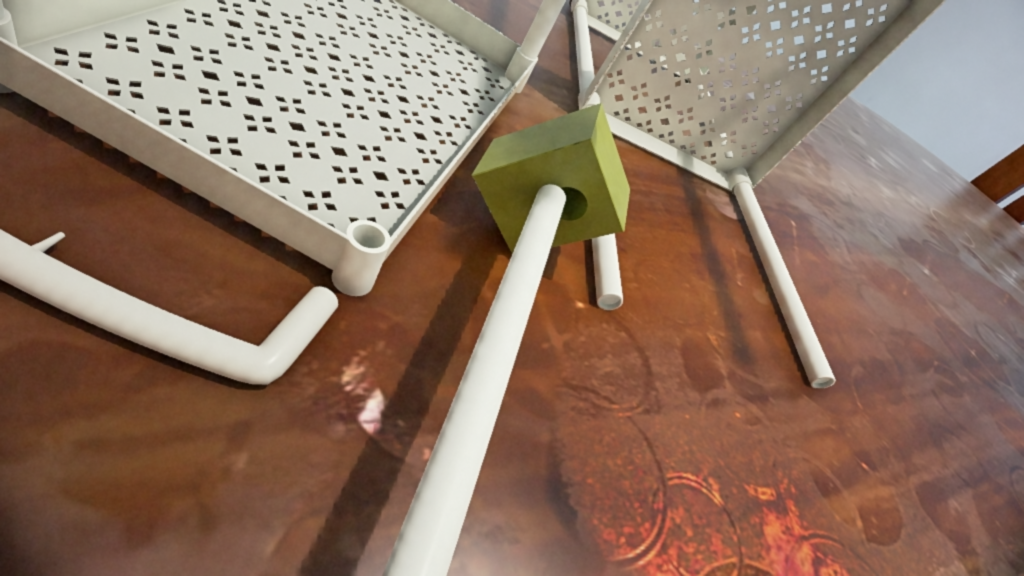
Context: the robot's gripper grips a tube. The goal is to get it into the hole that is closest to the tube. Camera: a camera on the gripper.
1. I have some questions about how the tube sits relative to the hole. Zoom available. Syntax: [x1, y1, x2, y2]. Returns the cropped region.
[500, 140, 640, 280]
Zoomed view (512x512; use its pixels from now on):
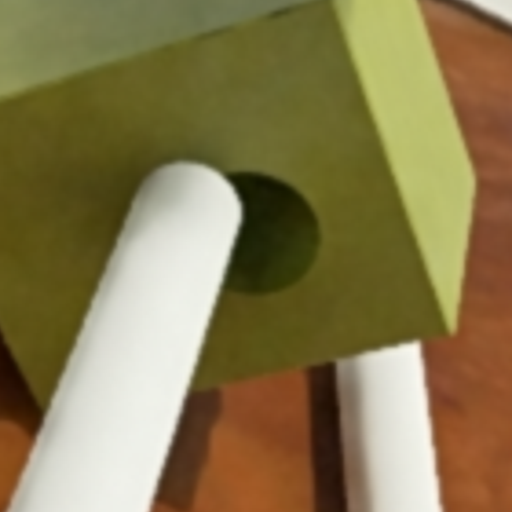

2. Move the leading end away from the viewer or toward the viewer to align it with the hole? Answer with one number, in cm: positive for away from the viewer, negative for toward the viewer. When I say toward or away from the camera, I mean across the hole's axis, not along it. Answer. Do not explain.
0.2

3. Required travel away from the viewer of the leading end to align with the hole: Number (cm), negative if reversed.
0.2
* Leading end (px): [187, 209]
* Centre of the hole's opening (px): [249, 234]
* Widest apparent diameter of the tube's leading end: 106 px
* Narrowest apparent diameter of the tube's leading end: 92 px
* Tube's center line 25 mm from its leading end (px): [155, 300]
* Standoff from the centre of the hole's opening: 0.2 cm
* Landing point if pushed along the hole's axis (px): [190, 201]
